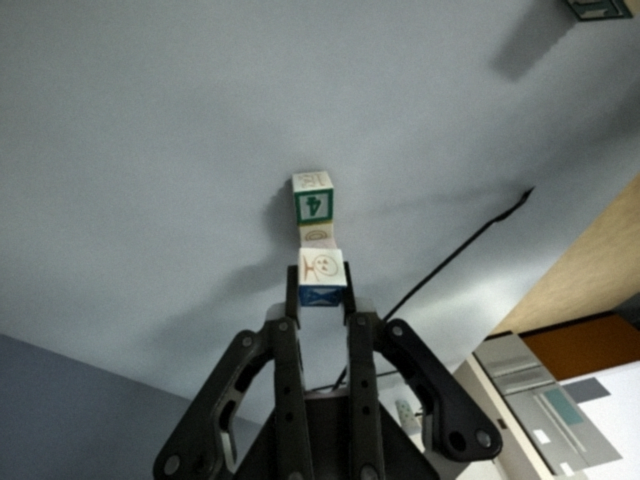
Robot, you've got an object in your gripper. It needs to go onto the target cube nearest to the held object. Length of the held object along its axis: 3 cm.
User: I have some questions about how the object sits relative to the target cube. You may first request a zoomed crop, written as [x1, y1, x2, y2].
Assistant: [240, 190, 350, 300]
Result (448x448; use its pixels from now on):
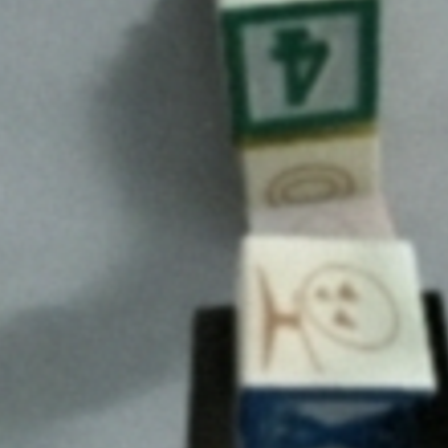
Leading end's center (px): (318, 287)
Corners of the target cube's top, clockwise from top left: (238, 151), (380, 132), (379, 189), (245, 208)
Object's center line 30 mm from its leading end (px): (327, 434)
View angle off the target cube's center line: 40.9°
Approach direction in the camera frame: [-0.17, -0.66, 0.73]
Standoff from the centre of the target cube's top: 32.6 mm
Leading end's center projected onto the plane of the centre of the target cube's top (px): (292, 174)

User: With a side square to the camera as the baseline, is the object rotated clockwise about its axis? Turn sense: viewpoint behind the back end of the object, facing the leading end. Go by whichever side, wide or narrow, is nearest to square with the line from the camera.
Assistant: Yes

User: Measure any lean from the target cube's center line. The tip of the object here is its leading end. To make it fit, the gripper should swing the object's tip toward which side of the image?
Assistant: Left

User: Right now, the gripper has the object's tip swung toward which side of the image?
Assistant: Right

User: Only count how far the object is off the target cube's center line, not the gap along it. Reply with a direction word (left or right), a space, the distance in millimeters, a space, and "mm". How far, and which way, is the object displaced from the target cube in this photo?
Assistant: left 4.0 mm

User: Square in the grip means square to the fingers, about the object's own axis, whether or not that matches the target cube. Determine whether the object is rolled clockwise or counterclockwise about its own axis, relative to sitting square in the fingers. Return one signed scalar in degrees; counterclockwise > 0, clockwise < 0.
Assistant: -9.1

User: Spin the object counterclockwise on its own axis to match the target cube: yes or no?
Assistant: Yes

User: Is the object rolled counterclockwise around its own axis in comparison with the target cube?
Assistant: No
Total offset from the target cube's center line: 4.1 mm
